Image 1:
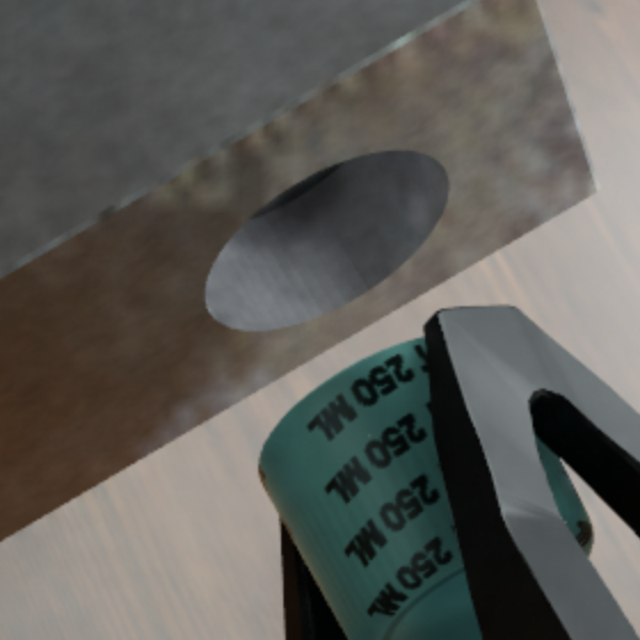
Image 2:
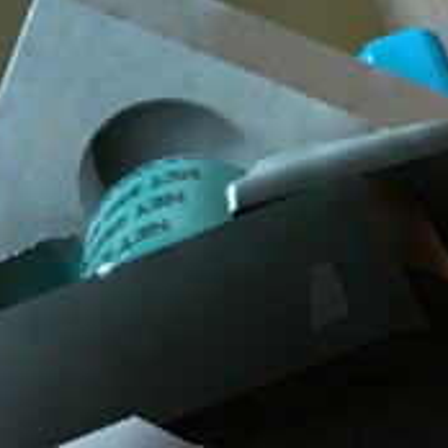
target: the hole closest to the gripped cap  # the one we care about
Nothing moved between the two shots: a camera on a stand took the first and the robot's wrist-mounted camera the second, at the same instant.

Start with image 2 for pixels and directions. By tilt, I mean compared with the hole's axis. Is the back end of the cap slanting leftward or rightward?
It slants rightward.
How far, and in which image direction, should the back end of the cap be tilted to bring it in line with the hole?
3° to the left
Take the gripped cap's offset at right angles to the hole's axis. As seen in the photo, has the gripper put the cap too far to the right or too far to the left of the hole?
It has put it too far to the right.
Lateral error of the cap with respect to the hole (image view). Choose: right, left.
Right
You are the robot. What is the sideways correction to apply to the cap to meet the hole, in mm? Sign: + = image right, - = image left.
-5 mm
